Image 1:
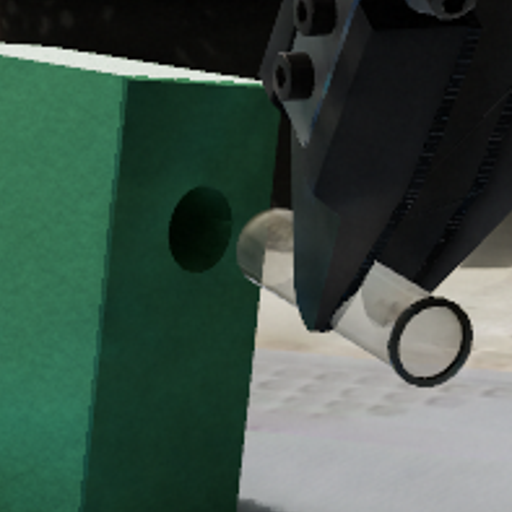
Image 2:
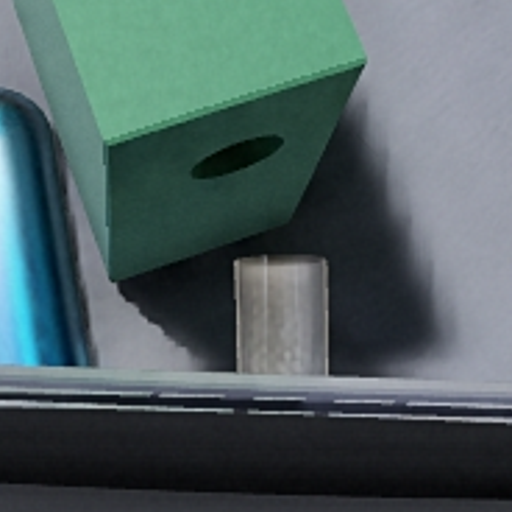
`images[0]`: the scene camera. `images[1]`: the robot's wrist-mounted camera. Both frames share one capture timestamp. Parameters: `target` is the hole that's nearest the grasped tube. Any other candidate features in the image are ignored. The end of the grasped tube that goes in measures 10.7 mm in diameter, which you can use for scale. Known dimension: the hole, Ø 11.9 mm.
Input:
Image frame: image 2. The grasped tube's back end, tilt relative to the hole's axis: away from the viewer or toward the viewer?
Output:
Away
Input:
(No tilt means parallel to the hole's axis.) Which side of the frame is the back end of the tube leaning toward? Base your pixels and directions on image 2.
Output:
Left
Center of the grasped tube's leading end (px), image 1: [273, 246]
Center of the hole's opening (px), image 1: [200, 229]
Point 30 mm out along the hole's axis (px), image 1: [361, 264]
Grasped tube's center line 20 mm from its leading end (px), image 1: [341, 287]
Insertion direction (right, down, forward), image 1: [-0.75, -0.16, 0.64]
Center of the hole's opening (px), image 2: [237, 157]
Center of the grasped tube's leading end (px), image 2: [280, 260]
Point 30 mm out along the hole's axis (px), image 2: [326, 393]
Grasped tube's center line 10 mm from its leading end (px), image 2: [282, 345]
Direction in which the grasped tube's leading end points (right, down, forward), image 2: [-0.02, -1.00, 0.08]
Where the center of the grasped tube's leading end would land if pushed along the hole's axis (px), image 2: [240, 157]
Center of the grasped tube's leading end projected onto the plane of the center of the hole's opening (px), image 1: [203, 231]
